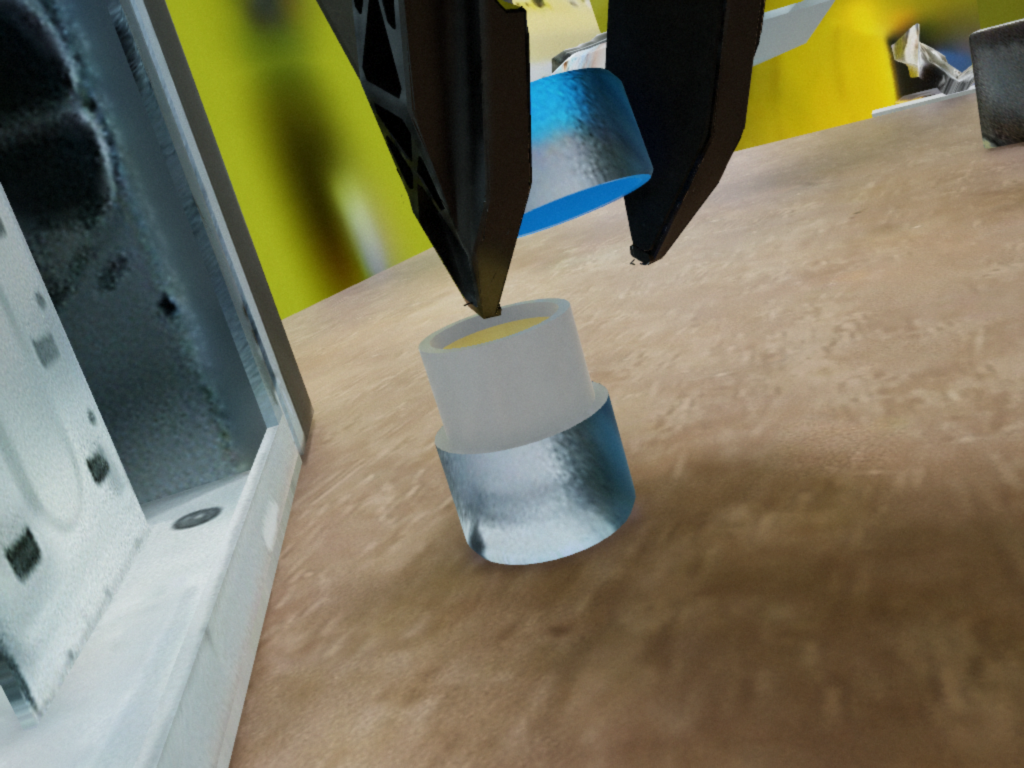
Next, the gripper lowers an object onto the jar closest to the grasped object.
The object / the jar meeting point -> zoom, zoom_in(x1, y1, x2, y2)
zoom_in(230, 0, 850, 620)
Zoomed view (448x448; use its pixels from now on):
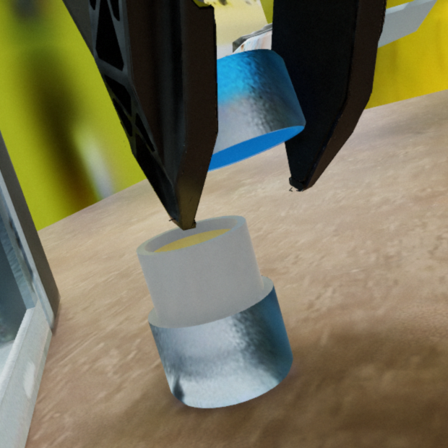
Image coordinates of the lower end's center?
x=241, y=152
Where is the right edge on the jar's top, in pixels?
x=246, y=218
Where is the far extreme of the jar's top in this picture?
x=190, y=222
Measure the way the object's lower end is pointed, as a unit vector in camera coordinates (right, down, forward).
[0.34, 0.94, 0.02]
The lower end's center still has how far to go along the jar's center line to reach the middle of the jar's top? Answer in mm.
14 mm
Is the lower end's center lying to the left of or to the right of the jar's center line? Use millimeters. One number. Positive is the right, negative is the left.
17
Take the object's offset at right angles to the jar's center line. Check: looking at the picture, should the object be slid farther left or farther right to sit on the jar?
Farther left
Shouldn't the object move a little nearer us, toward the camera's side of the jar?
Yes
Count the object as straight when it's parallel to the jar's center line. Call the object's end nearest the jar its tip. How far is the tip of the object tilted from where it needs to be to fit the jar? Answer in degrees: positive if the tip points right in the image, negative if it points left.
+4°
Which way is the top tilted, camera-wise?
Away from the camera.
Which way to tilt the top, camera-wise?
Toward the camera.
